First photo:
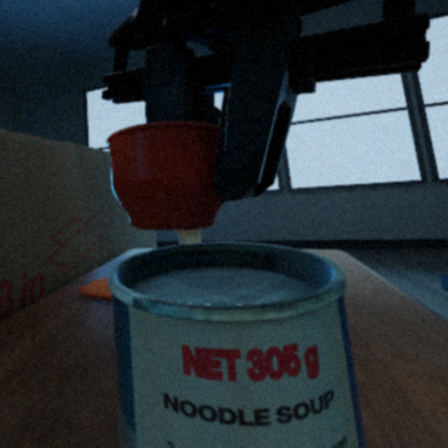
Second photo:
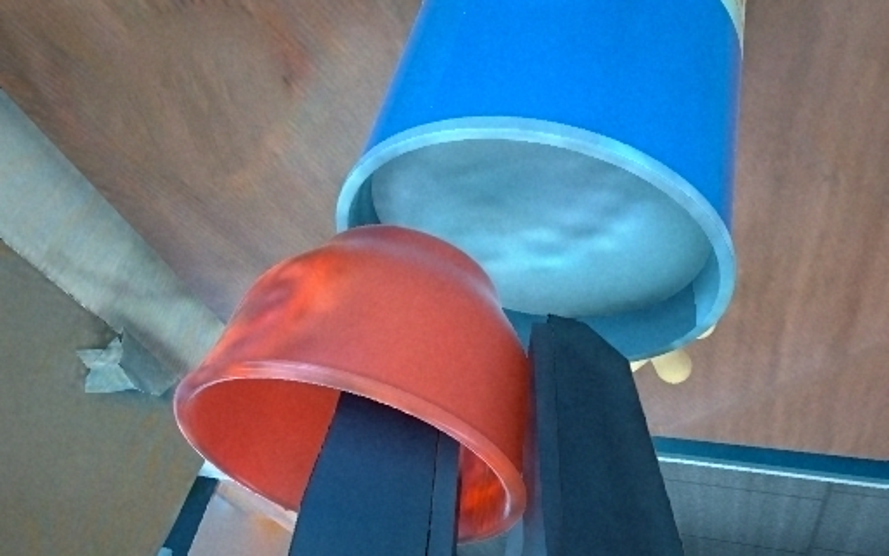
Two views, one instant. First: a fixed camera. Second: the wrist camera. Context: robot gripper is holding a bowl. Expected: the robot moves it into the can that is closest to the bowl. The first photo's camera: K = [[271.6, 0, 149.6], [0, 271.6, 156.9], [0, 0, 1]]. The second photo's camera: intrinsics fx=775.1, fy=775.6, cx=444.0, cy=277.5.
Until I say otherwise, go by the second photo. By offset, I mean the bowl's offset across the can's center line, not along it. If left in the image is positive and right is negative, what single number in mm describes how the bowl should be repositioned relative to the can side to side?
-17.0 mm
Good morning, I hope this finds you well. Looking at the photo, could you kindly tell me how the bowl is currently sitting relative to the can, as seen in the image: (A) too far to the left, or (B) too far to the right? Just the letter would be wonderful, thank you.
A
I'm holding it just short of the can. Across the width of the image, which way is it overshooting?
To the left.
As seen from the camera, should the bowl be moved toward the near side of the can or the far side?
far
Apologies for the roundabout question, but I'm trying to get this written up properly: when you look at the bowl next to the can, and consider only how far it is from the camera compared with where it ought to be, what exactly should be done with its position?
Move it farther from the camera
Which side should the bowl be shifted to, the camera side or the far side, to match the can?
The far side, 2.2 mm.
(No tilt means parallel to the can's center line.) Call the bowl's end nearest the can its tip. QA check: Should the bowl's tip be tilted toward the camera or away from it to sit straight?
The tip should be tilted 6° toward the camera.
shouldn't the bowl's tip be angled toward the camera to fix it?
yes
